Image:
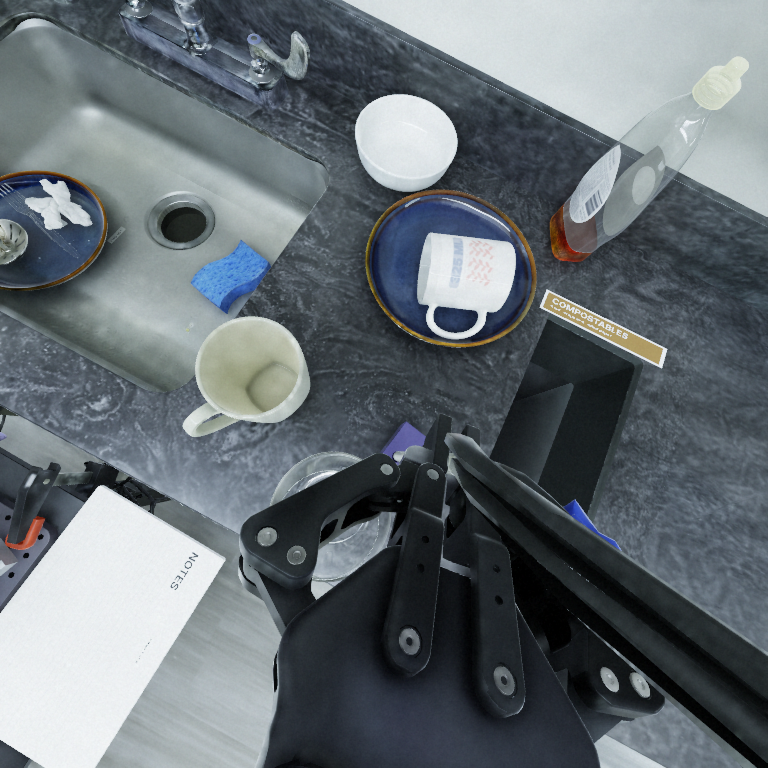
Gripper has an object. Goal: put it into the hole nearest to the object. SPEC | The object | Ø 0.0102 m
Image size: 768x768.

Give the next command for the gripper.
Shift the object 0.0007 m down in the image. Then slide it straight in.
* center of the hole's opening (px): (397, 456)
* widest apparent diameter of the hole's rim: 12 px
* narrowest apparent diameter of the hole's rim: 11 px
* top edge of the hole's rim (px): (397, 451)
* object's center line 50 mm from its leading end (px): (405, 457)
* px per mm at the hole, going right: 0.9
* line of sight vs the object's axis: 7.2 degrees
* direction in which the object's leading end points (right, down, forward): [-0.08, 0.20, 0.98]

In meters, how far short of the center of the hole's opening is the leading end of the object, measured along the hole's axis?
Can't tell exactly from nearly end-on: roughly 0.0000 to 0.0160 m. A look from the side would help.
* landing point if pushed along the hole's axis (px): (397, 456)
